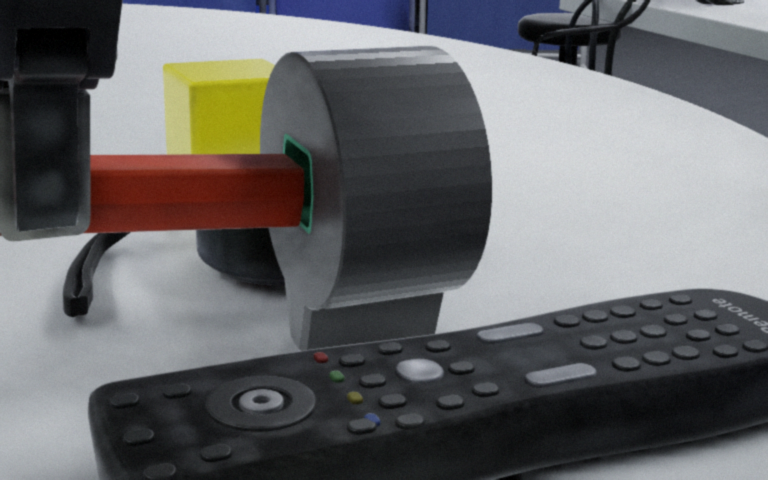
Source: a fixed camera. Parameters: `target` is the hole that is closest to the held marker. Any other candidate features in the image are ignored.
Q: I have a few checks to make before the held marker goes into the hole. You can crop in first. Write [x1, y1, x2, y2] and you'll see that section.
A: [110, 40, 430, 360]
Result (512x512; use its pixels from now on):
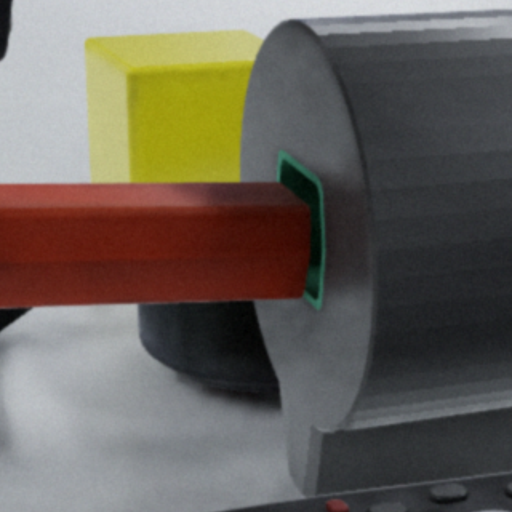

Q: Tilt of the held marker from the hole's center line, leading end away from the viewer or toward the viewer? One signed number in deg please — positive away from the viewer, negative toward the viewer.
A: 2

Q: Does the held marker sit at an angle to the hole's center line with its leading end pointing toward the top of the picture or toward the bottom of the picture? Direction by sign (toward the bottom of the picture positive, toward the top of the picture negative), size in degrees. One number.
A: 4

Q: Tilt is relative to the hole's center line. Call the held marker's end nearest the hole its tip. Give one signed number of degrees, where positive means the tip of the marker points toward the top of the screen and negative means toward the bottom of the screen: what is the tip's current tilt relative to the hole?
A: -4
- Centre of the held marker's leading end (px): (291, 239)
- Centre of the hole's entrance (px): (299, 228)
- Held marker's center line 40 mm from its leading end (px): (65, 243)
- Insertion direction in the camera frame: [0.92, -0.11, 0.38]
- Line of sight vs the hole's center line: 72°
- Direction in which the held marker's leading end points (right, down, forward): [0.91, -0.04, 0.42]
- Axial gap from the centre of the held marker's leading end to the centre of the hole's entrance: 2.5 mm
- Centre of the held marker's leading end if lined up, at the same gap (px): (286, 229)
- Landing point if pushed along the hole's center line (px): (304, 238)
